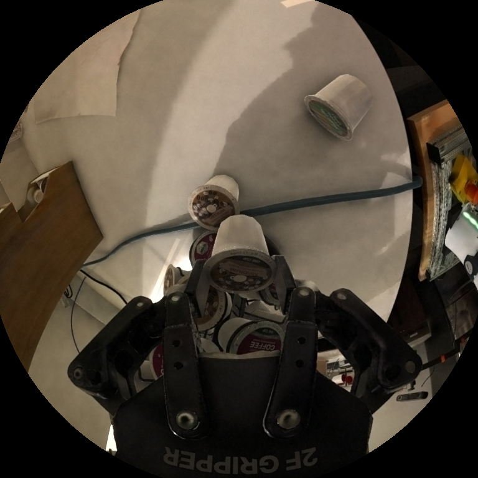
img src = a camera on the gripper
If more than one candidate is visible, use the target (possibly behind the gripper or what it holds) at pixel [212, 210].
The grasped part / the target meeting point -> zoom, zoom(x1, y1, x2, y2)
zoom(150, 140, 340, 330)
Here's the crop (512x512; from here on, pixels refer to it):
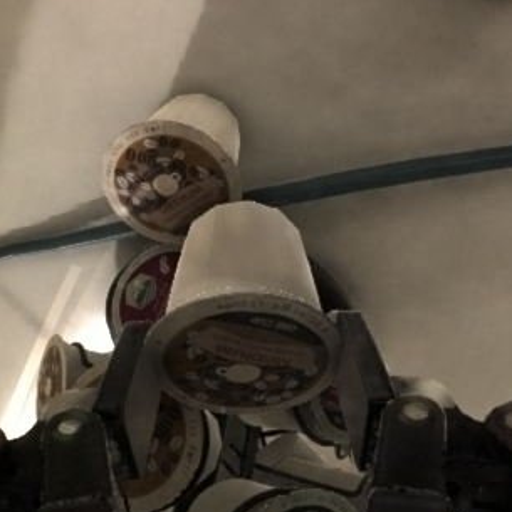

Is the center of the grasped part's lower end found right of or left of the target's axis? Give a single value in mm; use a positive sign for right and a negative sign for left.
29.6

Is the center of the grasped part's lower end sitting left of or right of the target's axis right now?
Right

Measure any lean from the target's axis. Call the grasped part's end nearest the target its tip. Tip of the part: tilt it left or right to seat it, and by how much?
Right by 8°

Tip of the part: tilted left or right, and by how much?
Left by 8°

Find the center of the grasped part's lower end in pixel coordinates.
[242, 247]

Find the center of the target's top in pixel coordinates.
[168, 189]

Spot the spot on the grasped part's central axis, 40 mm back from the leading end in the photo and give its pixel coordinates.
[244, 349]

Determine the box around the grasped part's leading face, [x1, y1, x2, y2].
[184, 199, 300, 289]

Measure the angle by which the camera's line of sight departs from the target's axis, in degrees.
36°

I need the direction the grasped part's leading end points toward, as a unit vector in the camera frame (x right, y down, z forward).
[-0.01, -0.67, 0.74]

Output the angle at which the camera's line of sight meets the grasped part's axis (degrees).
40°

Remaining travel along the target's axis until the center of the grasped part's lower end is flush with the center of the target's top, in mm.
17.4 mm

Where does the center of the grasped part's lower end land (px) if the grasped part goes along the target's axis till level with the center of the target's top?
[249, 216]

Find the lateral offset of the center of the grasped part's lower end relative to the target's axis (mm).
29.6 mm
